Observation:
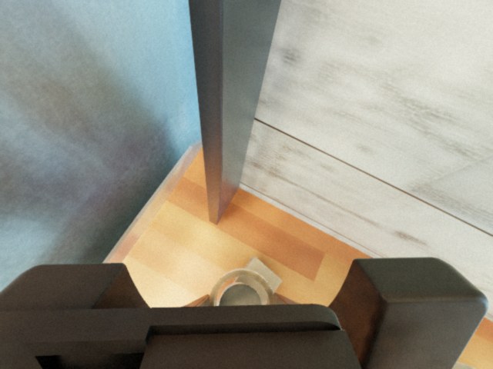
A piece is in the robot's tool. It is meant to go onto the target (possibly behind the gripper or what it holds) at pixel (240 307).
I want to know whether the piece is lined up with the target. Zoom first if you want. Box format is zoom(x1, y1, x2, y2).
zoom(180, 240, 300, 360)
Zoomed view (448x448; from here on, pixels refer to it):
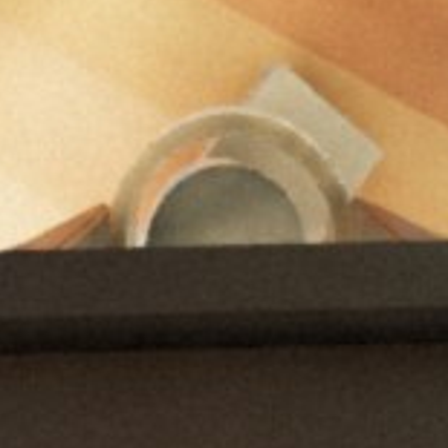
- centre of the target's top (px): (226, 252)
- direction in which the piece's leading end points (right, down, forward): [-0.02, 0.26, 0.96]
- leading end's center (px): (231, 226)
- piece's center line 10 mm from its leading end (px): (231, 239)

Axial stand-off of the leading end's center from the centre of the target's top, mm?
Can't tell exactly from nearly end-on: probably 0 to 18 mm. A side view would settle it.
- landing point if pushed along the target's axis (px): (229, 224)
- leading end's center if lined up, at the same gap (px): (227, 255)

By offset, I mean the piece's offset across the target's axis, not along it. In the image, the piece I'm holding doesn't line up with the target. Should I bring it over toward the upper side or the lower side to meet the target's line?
lower

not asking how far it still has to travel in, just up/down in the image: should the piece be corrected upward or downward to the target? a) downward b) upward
a

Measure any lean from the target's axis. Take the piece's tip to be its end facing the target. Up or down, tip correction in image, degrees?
Down 5°
